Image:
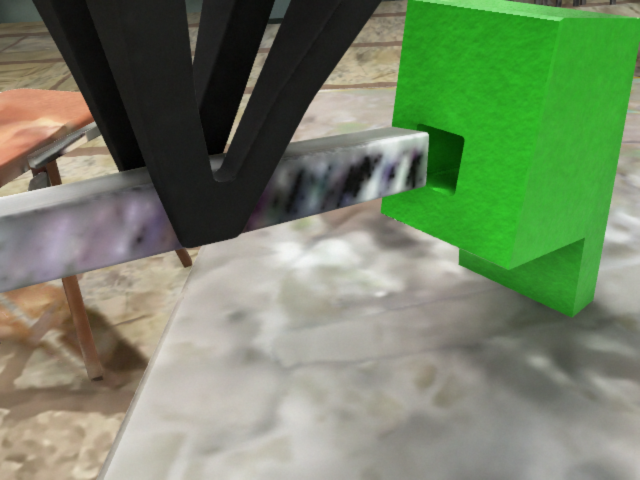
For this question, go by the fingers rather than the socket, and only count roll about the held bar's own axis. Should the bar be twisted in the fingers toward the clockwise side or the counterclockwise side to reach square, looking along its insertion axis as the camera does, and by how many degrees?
the clockwise side, 8 degrees
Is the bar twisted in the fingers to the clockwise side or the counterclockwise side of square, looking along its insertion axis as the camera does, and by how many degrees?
the counterclockwise side, 8 degrees
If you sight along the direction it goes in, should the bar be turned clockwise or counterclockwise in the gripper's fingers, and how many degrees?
Clockwise, 8 degrees
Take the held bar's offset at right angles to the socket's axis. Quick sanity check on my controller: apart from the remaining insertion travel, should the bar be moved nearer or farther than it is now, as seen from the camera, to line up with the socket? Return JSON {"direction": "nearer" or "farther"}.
{"direction": "nearer"}
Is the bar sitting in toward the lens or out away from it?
out
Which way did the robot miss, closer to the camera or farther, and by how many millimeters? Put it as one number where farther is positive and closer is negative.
+5.2 mm
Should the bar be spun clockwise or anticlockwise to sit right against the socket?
clockwise
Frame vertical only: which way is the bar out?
Toward the top
